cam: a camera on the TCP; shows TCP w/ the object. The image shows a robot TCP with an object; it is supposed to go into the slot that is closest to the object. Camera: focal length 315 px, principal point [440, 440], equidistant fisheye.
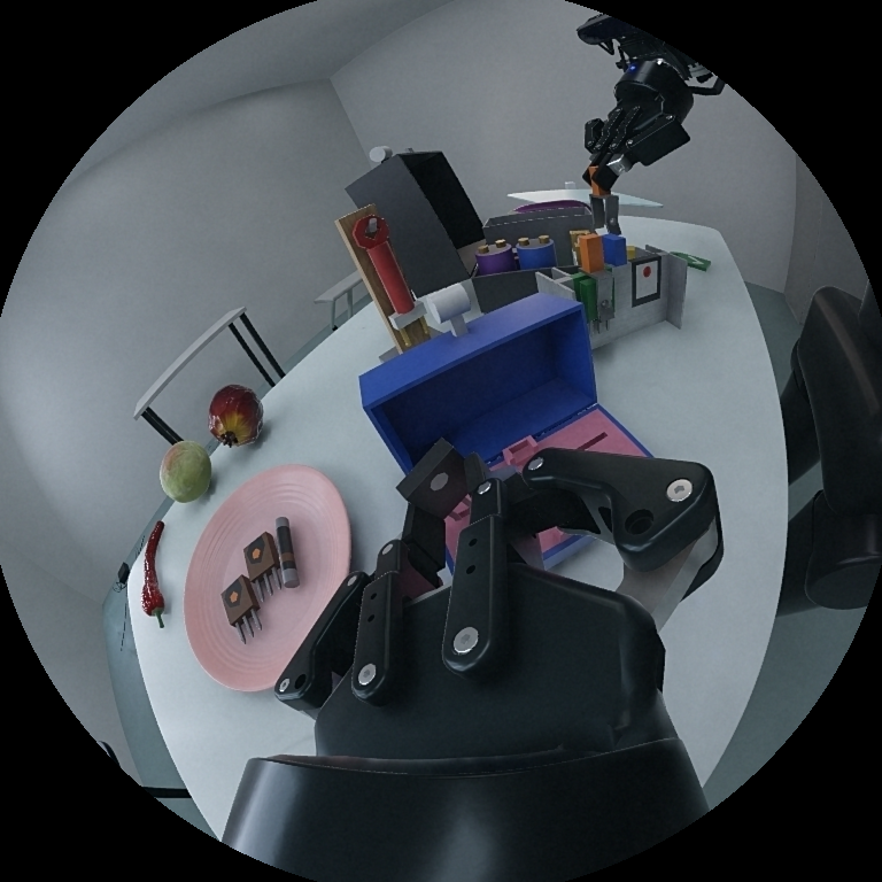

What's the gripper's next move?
Swing the object's back end 12° right and 5° away from the camera, pivoting on its bottom. Twist it 16° clockwise, as seen from its back end. Shift the object 1 mm left and 2 mm away from the camera. Then slide it straight in.
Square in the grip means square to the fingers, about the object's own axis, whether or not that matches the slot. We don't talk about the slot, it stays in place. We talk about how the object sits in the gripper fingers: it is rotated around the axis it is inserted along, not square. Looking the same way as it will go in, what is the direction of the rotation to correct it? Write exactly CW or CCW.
CW
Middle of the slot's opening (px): [472, 509]
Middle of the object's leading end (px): [472, 506]
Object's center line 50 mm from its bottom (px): [428, 471]
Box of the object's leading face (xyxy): [458, 491, 486, 521]
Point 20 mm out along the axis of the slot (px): [463, 492]
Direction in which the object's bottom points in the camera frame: [0.47, 0.47, 0.75]
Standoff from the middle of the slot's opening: 5 mm
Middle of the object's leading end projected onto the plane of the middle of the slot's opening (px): [474, 510]
